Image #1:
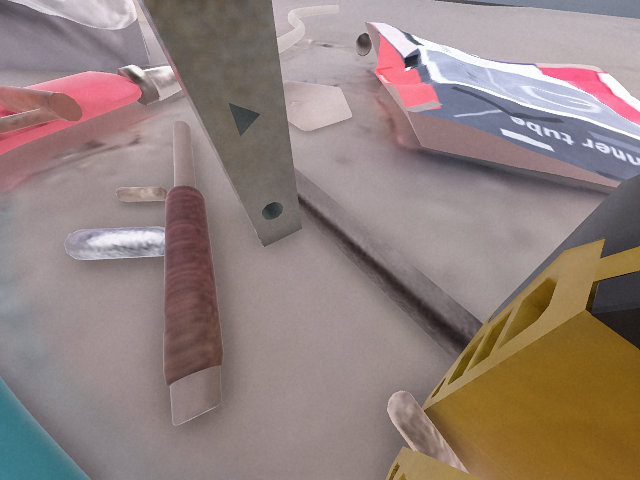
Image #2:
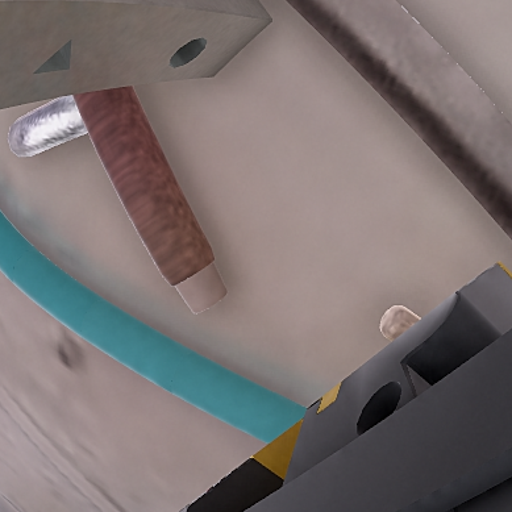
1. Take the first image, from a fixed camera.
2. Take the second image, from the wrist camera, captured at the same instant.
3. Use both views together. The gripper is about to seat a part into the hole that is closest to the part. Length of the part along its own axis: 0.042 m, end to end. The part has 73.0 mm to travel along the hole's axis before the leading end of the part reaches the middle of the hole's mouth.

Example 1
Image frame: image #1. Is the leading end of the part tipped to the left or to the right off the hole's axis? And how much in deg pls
3° left
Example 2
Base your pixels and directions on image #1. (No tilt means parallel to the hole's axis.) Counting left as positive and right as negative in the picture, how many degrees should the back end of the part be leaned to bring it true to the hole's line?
3°
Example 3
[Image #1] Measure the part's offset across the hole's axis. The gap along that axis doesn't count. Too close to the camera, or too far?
Too far.
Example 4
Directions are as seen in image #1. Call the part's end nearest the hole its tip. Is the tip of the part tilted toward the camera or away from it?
toward
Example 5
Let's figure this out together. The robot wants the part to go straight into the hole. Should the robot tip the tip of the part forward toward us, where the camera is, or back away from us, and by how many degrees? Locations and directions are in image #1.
Back away from us, 23 degrees.
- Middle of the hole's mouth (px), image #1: [272, 211]
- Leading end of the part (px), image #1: [397, 402]
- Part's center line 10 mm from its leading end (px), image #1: [422, 436]
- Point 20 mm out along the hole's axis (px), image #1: [295, 246]
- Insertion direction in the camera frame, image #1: [-0.53, -0.71, 0.45]
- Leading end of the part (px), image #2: [389, 318]
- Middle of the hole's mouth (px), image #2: [188, 52]
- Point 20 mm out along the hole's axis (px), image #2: [236, 123]
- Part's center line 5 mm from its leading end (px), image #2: [405, 328]
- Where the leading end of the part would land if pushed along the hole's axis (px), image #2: [196, 50]
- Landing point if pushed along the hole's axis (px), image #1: [275, 214]
